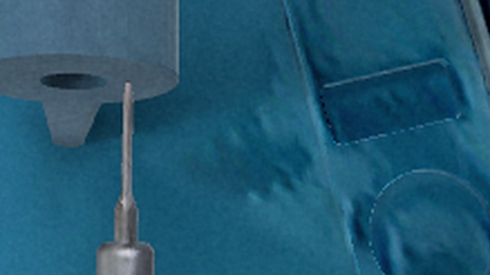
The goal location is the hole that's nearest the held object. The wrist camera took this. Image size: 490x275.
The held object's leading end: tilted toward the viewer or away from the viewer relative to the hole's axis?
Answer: Toward
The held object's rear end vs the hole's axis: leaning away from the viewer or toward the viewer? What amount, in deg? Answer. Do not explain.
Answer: Away, 8.0°
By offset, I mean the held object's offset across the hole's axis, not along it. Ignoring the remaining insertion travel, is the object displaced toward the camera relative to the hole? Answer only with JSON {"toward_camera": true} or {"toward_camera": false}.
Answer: {"toward_camera": true}
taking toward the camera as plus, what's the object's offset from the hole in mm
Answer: +13.0 mm
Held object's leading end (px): (128, 81)
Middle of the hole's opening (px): (73, 81)
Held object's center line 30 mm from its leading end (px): (125, 266)
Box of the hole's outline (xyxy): [38, 73, 108, 89]
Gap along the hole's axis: 2.8 mm
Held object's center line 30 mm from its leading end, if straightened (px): (125, 267)
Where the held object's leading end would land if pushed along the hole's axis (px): (128, 64)
